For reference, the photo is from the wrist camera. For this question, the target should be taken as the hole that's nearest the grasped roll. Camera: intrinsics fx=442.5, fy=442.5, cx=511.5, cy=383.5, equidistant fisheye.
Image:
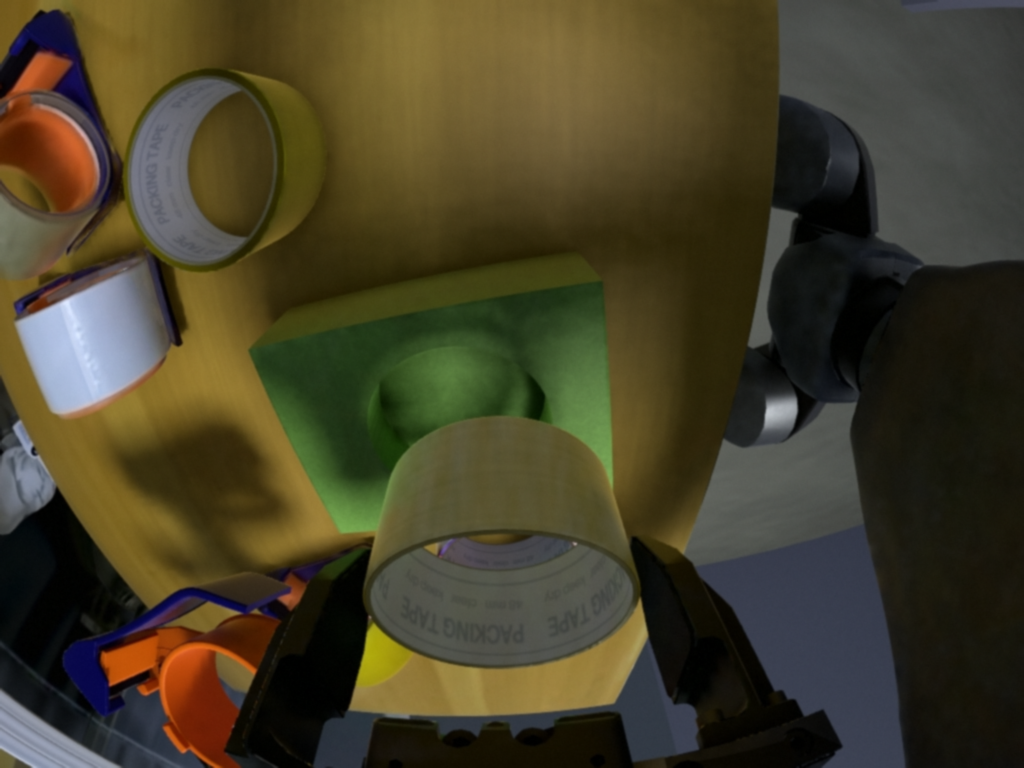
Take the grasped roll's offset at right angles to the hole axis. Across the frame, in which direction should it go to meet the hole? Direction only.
left
